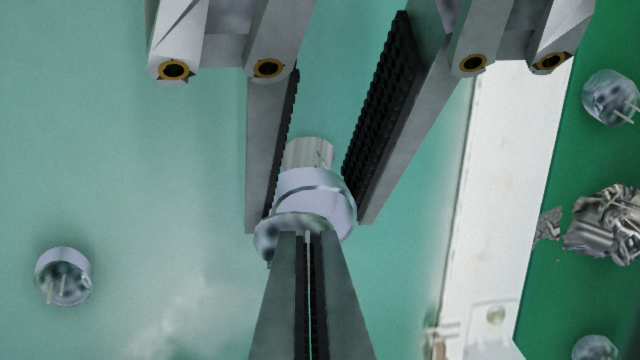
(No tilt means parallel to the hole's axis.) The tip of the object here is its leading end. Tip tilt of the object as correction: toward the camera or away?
As correction, the tip should be tilted 4° away from the camera.

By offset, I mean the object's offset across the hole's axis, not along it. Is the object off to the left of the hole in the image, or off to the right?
It's off to the left.

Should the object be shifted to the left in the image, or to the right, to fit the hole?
It should be shifted to the right.

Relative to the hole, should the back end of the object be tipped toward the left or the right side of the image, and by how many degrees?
Toward the right side, 13 degrees
